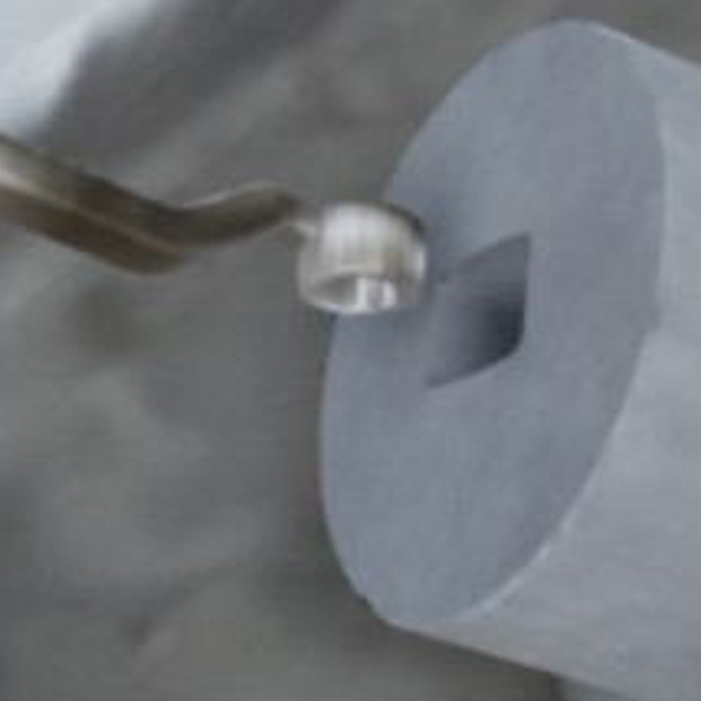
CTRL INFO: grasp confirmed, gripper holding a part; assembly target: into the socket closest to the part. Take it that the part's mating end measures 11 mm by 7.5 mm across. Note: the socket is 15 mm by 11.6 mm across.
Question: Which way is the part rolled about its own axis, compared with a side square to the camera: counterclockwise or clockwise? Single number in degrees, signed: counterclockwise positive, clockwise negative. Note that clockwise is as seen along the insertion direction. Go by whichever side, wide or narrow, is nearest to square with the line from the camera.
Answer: 28.8
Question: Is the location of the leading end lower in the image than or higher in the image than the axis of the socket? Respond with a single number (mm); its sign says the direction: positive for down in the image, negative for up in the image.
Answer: -1
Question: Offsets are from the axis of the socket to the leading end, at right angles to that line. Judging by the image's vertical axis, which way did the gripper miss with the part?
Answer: Up
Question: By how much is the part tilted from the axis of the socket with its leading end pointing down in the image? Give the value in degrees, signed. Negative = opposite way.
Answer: 2.5
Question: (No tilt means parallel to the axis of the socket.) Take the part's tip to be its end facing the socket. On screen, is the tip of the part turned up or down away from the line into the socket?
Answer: down
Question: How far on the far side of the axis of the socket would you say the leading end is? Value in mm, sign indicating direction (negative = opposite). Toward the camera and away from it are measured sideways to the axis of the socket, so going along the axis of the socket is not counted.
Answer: 8
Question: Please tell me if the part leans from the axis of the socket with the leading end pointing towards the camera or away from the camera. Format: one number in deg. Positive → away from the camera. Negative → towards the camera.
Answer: 4.2
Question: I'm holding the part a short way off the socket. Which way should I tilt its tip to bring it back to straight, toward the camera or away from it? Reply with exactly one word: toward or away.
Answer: toward
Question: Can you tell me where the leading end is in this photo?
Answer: (413, 277)
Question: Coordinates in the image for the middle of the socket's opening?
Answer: (476, 311)
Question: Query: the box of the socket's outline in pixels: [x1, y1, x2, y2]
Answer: [422, 223, 532, 396]
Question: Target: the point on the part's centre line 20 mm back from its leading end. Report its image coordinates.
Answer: (225, 198)
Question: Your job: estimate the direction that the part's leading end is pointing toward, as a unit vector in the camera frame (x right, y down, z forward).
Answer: [0.82, 0.41, 0.41]
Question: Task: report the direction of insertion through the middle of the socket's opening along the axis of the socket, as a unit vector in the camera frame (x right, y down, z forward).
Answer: [0.86, 0.37, 0.35]
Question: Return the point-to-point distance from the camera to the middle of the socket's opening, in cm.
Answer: 19.7 cm
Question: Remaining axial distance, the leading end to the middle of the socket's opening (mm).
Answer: 2 mm
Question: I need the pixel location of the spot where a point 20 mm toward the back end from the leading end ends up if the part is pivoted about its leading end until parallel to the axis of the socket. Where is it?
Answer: (215, 205)
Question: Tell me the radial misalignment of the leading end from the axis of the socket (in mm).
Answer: 8
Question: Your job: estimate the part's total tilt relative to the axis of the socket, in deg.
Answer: 4.9
